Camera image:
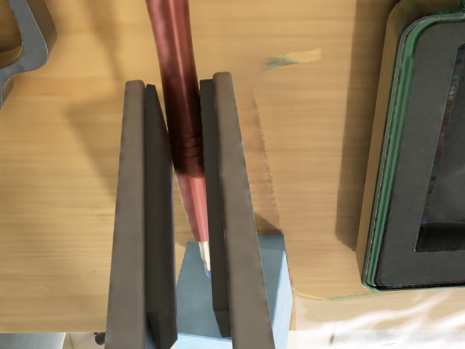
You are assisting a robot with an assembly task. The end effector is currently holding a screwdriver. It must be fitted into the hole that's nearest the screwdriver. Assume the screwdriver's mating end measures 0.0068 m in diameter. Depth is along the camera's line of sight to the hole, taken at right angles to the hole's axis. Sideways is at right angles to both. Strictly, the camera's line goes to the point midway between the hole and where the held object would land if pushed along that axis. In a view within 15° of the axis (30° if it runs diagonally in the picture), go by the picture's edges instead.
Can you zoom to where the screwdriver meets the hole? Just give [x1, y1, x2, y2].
[160, 209, 300, 349]
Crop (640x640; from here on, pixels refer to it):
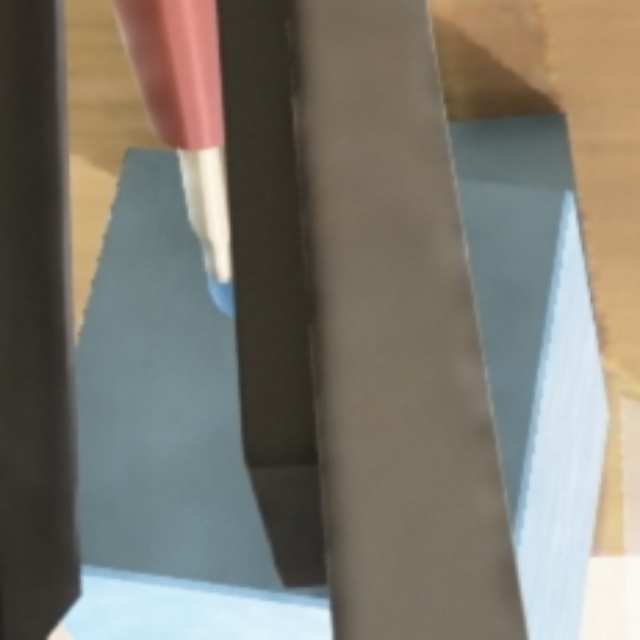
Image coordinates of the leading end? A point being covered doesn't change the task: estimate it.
(225, 285)
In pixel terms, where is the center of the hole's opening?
(267, 269)
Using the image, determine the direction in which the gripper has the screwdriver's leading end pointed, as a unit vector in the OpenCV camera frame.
[0.06, 0.71, 0.70]
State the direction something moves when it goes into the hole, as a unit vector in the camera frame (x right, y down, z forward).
[0.15, 0.57, 0.81]
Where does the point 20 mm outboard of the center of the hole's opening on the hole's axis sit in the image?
(215, 139)
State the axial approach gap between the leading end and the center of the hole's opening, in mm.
5.2 mm
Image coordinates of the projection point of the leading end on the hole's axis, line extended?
(255, 237)
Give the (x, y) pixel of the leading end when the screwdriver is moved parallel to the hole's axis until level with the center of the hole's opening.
(238, 316)
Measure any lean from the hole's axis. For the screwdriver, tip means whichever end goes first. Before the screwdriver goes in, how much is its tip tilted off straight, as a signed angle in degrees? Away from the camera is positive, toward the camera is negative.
-7°
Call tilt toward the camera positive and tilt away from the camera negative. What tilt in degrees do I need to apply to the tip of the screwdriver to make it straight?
-7°
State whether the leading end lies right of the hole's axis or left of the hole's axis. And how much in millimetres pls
left, 3.3 mm
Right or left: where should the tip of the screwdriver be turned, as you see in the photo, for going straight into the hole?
right
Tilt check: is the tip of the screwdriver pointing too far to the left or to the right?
left
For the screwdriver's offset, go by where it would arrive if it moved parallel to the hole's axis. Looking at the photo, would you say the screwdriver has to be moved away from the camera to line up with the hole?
Yes
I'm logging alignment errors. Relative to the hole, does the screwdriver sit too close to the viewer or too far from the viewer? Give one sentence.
It sits too close to the viewer.
